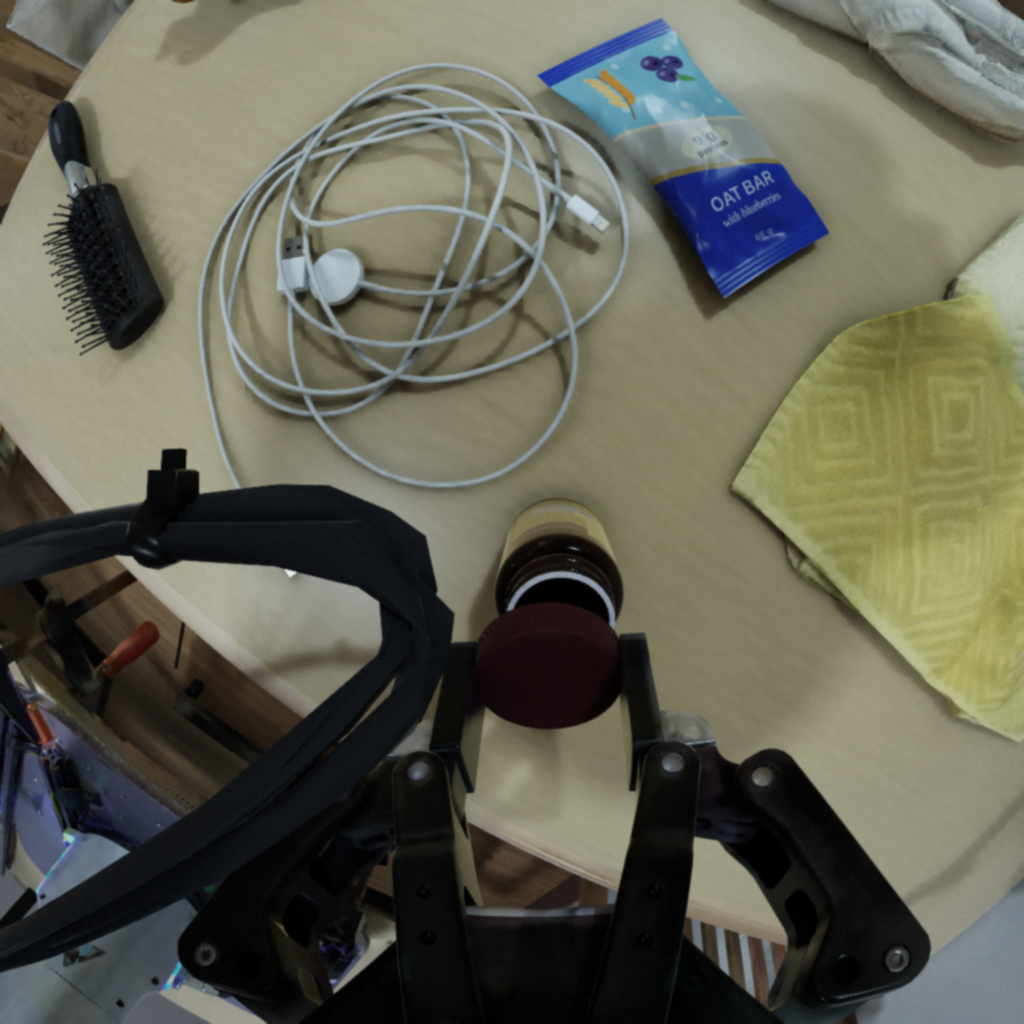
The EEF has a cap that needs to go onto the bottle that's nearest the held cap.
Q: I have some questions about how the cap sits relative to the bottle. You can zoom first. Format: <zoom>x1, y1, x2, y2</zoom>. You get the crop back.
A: <zoom>380, 500, 630, 750</zoom>
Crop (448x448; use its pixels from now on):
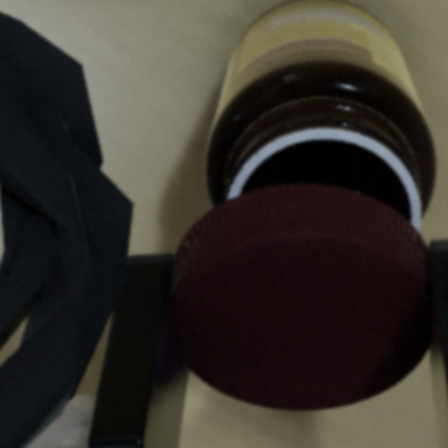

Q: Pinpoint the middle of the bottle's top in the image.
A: (323, 221)

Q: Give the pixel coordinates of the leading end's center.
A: (302, 283)

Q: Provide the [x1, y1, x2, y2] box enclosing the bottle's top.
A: [225, 129, 420, 305]

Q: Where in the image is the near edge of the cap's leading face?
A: (299, 182)

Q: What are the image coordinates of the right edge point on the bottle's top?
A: (422, 218)

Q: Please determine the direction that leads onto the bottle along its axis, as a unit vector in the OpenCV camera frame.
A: [0.07, -0.23, 0.97]

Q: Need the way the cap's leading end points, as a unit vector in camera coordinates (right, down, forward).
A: [0.06, -0.49, 0.87]

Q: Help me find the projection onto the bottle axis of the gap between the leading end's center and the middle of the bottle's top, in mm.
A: 21.5 mm

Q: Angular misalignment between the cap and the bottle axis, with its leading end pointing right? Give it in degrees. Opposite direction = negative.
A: 0

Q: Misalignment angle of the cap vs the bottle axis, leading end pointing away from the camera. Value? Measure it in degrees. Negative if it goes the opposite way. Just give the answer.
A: -16

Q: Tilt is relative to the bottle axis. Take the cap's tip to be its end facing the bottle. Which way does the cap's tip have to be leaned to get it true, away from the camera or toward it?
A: Away
